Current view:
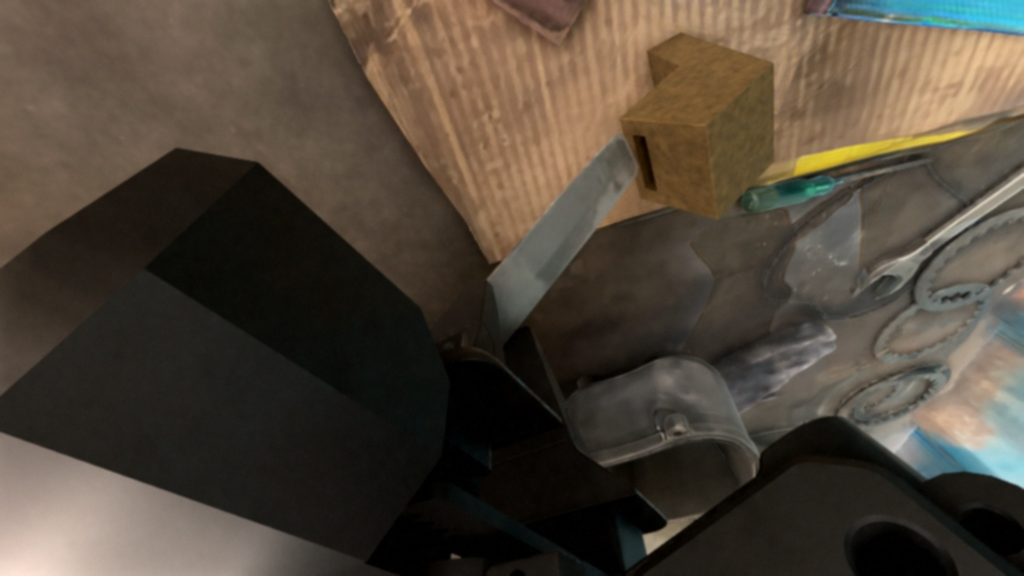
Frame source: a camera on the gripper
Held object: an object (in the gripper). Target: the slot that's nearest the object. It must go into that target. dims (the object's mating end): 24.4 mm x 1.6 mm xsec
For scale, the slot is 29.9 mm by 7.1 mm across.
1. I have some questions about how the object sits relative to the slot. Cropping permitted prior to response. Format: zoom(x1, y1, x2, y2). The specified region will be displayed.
zoom(430, 30, 690, 290)
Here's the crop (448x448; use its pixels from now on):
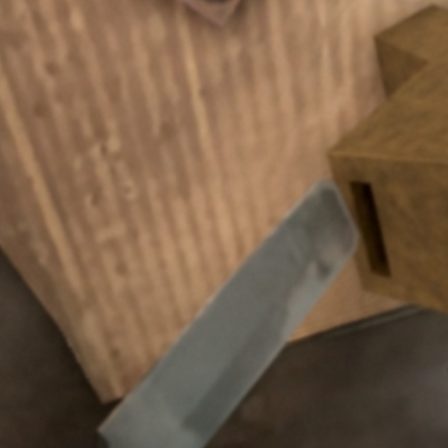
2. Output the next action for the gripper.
Swing the object's tail end 7.5° toward the top of the picture and 2.5° to the far side, pivoting on its leading end. Roll it 7.8° clockwise, as seen from its tail end. Move the object 9.1 mm toward the bottom of the picture and 3.8 mm to the far side. Then push it straight in.
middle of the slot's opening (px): (371, 231)
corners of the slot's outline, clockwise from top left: (348, 179), (370, 182), (392, 278), (371, 273)
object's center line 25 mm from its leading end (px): (291, 273)
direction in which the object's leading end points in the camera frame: [0.62, -0.74, 0.25]
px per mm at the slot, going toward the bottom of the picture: 3.8
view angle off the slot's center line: 53.6°
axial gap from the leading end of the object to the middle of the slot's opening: 4.0 mm
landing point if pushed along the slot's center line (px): (355, 198)
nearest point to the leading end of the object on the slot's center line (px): (361, 240)
